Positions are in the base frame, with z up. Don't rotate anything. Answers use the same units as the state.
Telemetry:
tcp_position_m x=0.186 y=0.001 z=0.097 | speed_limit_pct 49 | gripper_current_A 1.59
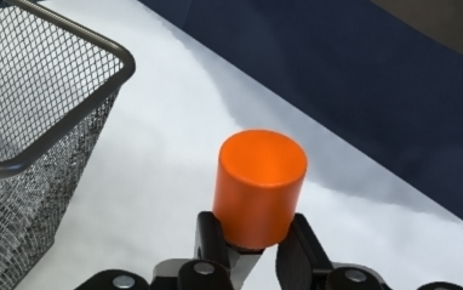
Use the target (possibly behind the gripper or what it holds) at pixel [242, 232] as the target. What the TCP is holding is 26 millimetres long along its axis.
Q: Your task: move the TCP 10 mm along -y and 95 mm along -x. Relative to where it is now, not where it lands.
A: x=-0.095 y=-0.010 z=0.000
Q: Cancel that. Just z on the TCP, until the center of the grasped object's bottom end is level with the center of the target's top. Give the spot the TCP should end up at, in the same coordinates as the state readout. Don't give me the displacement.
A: x=0.186 y=0.001 z=0.091
